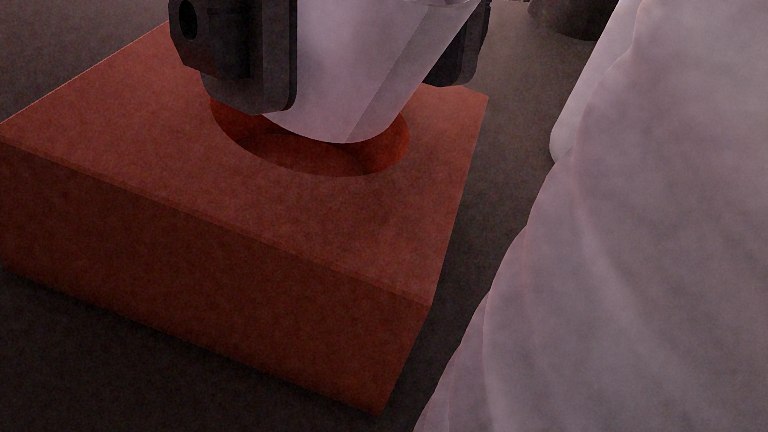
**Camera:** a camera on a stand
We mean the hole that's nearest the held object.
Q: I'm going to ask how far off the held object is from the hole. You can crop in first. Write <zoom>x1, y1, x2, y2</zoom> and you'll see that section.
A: <zoom>100, 0, 490, 390</zoom>
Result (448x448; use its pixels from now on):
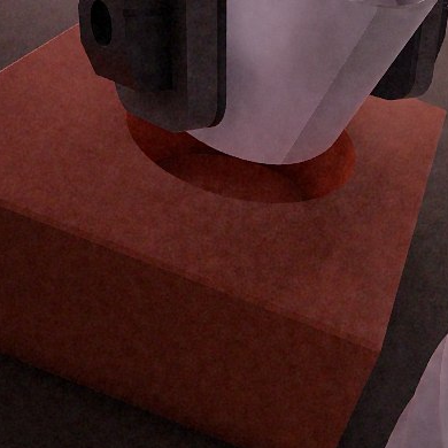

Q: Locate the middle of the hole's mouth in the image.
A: [245, 131]

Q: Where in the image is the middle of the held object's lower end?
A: [244, 88]

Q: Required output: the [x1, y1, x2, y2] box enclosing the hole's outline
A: [127, 72, 355, 203]

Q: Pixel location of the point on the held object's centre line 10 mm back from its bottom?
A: [263, 46]

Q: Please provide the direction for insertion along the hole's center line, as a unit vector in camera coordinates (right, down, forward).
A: [-0.26, 0.75, 0.61]

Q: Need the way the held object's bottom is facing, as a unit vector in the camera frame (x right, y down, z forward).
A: [-0.41, 0.60, 0.69]

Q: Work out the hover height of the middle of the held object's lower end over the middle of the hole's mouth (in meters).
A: 0.007

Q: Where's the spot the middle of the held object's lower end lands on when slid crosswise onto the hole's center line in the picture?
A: [253, 98]

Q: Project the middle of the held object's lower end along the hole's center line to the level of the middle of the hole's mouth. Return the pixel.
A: [237, 120]

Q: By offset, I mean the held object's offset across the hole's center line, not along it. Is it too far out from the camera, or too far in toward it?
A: Too far out from the camera, 3 mm.

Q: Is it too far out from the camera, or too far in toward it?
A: Too far out from the camera, 3 mm.

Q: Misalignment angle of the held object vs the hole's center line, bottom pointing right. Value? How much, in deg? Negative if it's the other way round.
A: -9.6

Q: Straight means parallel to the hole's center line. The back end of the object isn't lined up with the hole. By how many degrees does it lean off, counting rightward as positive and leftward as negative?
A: +9.6°

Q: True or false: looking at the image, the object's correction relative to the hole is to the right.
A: True

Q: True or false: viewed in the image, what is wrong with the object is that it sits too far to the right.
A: False

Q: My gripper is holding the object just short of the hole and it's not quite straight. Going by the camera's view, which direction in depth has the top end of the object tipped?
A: Toward the camera
